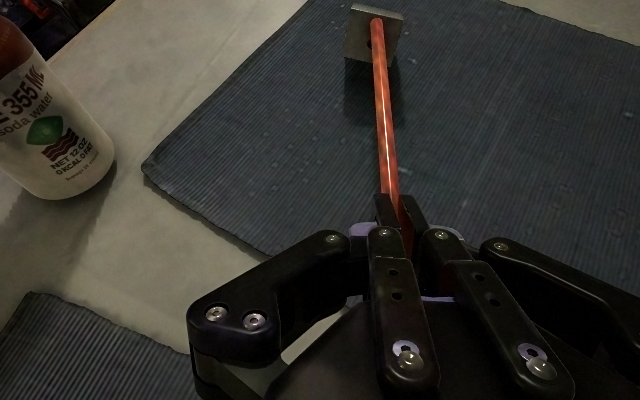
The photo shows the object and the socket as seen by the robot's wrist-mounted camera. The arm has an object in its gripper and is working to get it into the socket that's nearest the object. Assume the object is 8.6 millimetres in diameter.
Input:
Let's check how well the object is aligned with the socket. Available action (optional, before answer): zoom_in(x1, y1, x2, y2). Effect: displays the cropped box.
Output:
zoom_in(330, 0, 430, 100)
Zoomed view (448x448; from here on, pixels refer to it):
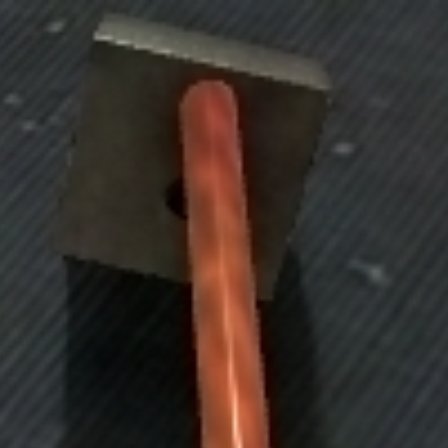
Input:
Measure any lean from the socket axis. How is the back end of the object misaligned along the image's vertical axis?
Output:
Tilted down
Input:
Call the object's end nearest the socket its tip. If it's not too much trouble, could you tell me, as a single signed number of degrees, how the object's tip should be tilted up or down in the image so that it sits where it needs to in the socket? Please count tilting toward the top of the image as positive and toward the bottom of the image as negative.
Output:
-23.2°
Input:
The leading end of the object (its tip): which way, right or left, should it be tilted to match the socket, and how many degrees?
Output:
Right, 4.5°
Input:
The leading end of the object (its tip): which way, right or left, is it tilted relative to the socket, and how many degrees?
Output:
Left, 4.5°
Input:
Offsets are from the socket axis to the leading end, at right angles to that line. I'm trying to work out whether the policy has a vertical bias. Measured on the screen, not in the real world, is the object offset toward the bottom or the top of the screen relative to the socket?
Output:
Top
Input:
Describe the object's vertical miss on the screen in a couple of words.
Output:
Too far up
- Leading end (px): [207, 104]
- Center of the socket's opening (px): [192, 209]
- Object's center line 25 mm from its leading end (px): [215, 198]
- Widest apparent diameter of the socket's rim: 72 px
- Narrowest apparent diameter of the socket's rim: 66 px
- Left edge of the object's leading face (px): [180, 105]
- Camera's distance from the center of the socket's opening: 30.0 cm
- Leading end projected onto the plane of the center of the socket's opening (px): [207, 98]
